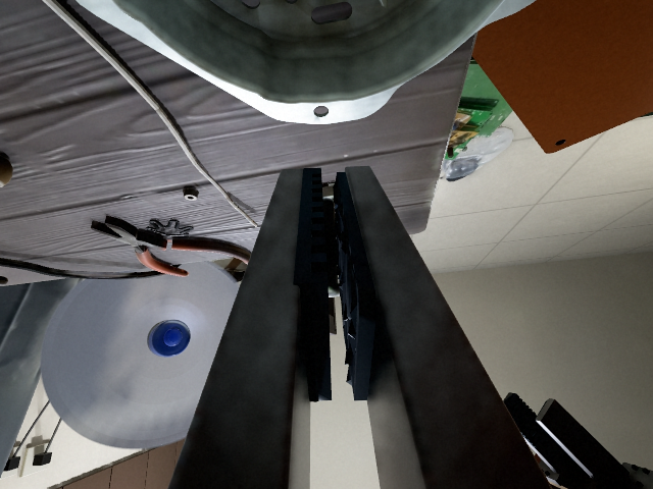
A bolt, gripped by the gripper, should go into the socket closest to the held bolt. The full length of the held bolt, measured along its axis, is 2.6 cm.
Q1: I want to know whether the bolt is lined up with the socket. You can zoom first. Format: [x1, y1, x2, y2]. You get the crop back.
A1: [220, 50, 470, 300]
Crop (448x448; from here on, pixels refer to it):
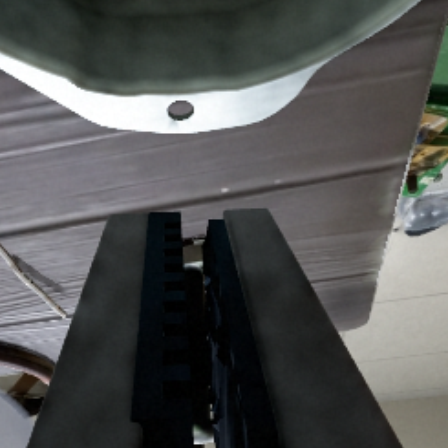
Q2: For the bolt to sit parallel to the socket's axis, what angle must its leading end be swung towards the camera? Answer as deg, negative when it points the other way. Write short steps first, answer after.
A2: If it were straight, the bolt would be seen about 62° from end-on
It's seen about 67° from end-on
Its back end leans 67 - 62 = 5° further from the camera, so its leading end points nearer to the camera
=> -5
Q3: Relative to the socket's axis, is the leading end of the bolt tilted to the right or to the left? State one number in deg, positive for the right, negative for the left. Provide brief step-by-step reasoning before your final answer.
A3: Leading end at (189, 267)
20 mm back along its center line: (195, 399)
If it were straight, that would be at (198, 396)
The difference has a component of 2.8 px to the left
At about 7.14 px/mm, that's 2.8 / 7.14 = 0.4 mm
Its back end leans asin(0.4 / 20) = 1° that way, so its leading end points to the right
=> +1
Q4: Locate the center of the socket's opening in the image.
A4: (180, 110)
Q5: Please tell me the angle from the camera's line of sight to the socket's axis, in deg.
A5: 47°
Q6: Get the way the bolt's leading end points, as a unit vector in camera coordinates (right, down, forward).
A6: [-0.04, -0.97, 0.25]
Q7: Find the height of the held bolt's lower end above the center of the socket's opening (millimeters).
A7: 29.9 mm
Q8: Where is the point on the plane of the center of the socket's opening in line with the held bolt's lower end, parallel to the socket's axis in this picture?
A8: (178, 110)
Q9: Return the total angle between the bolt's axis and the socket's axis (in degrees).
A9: 5°
